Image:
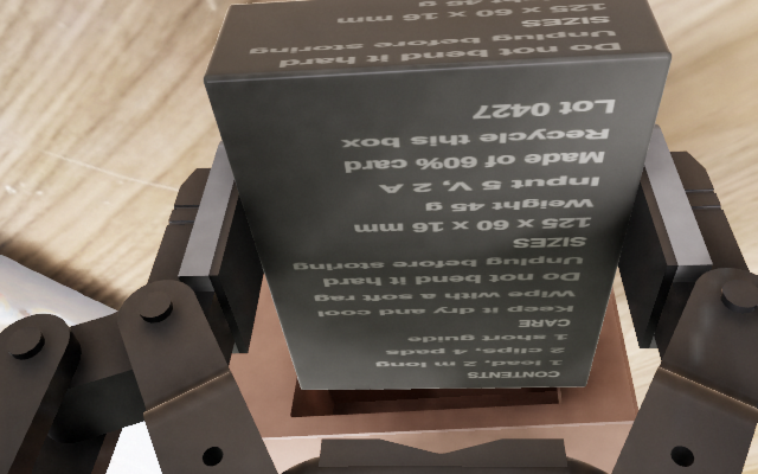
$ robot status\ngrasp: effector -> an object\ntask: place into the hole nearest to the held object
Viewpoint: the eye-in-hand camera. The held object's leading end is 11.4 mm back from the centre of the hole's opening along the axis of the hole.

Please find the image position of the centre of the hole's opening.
x=421, y=370
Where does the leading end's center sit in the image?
x=440, y=350
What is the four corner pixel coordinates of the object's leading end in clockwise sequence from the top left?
x=310, y=317, x=572, y=312, x=586, y=388, x=300, y=391
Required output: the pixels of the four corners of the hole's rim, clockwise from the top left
x=302, y=342, x=552, y=323, x=562, y=403, x=289, y=417
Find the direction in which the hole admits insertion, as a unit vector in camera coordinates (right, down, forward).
[0.22, 0.68, 0.70]
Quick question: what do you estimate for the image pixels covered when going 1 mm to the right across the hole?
3.7
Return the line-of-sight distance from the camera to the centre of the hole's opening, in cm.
19.1 cm
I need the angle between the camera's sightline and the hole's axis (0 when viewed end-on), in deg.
34
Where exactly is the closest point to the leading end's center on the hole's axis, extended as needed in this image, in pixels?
x=413, y=346
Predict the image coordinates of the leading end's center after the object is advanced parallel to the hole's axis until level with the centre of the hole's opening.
x=447, y=374
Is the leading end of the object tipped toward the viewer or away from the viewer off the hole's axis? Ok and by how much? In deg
3° away
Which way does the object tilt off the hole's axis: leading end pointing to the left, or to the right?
Left
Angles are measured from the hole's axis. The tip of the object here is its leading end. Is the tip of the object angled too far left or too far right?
Too far left
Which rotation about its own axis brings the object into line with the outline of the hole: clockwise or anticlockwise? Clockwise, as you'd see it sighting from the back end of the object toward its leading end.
Clockwise
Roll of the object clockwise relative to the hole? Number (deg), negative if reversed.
-2
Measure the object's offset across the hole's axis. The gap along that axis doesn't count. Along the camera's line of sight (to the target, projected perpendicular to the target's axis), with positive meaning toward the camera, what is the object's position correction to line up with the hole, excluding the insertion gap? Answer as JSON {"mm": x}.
{"mm": -3.6}
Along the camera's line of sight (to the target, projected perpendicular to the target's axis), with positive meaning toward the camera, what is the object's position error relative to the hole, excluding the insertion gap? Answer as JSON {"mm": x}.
{"mm": 3.6}
